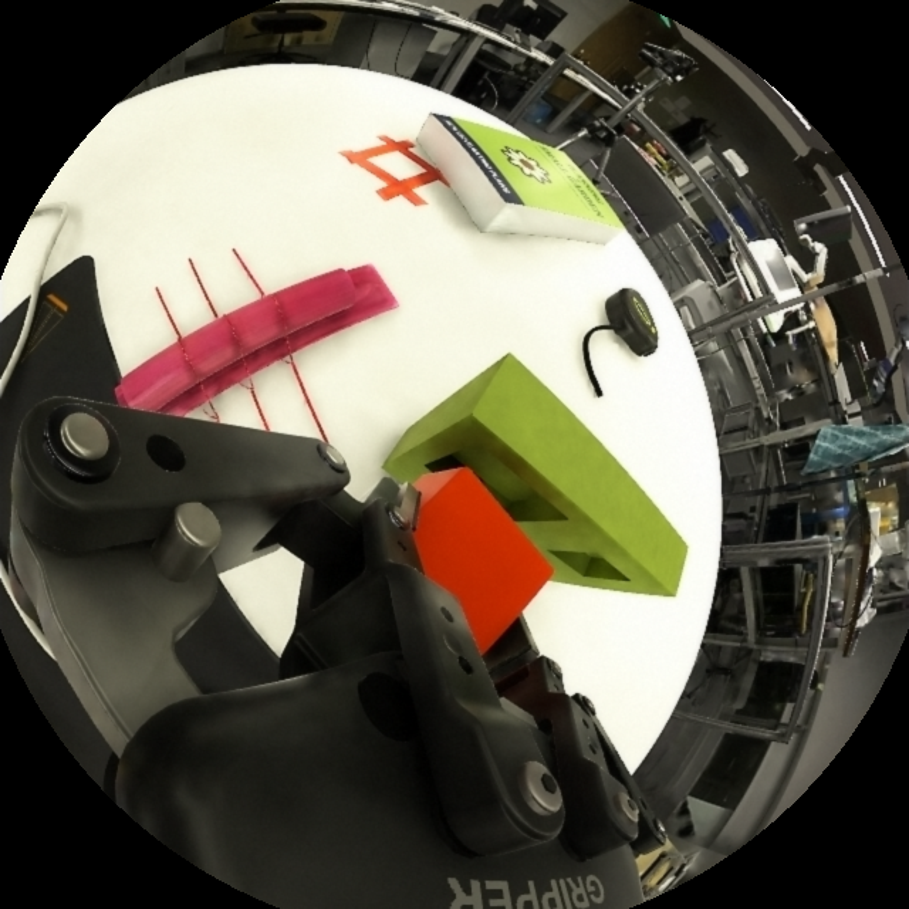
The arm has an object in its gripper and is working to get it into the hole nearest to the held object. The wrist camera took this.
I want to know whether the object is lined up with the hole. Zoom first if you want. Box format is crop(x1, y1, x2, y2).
crop(350, 350, 660, 660)
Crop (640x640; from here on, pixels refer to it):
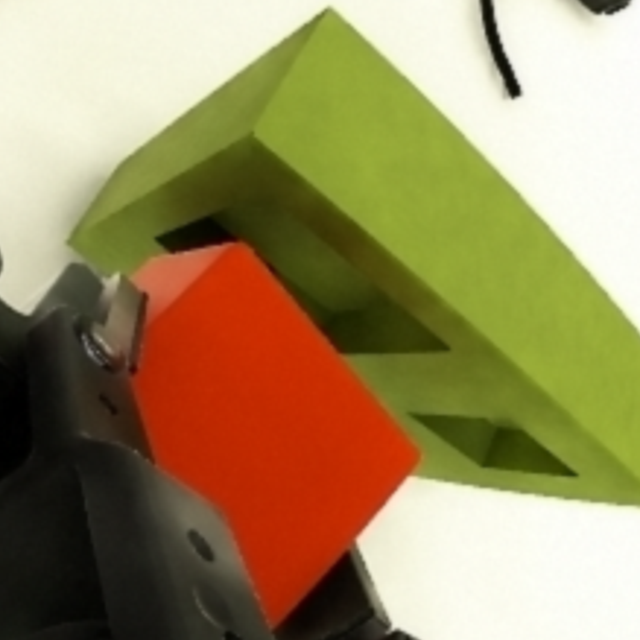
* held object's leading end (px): (277, 346)
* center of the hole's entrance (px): (292, 291)
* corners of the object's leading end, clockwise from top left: (154, 254), (244, 235), (429, 457), (296, 414)
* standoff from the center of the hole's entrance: 15 mm
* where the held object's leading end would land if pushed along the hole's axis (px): (312, 278)
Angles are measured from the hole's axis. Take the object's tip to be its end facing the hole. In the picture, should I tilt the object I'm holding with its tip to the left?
Yes
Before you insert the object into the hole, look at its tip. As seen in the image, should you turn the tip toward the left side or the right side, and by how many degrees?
The left side, 15.1 degrees
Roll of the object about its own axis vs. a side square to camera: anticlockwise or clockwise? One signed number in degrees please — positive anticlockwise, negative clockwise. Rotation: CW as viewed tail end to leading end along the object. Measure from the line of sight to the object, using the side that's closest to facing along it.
-21.0
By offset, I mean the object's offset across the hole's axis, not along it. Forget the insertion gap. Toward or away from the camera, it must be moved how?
Away from the camera
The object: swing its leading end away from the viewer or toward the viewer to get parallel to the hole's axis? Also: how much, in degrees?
away, 1.1°
